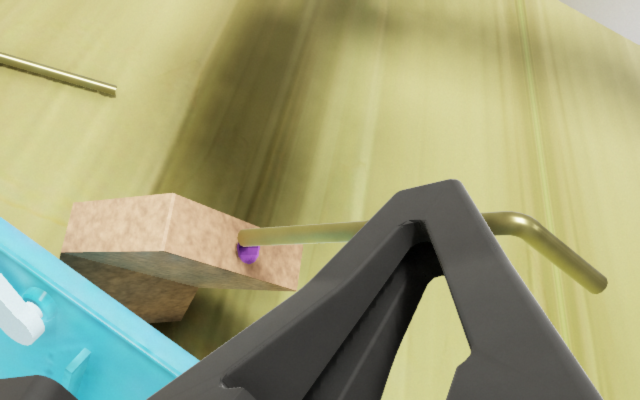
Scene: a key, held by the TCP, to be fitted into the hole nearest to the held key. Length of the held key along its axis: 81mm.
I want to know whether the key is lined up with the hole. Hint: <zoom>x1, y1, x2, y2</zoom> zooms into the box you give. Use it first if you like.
<zoom>150, 160, 340, 350</zoom>
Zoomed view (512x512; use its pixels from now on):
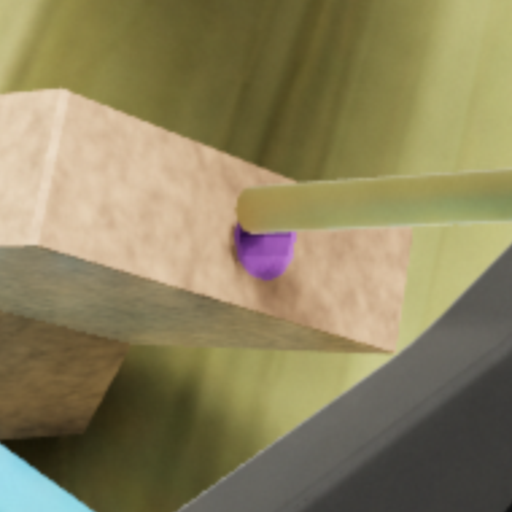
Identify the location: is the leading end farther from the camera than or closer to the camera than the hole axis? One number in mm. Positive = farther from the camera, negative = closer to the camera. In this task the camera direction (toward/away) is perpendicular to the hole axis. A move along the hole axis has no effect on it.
-6
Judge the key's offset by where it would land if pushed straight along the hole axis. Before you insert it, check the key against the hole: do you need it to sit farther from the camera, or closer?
Farther
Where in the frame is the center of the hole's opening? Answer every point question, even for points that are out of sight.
[265, 237]
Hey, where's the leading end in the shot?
[252, 209]
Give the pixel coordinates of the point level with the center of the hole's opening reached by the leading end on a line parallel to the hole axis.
[224, 210]
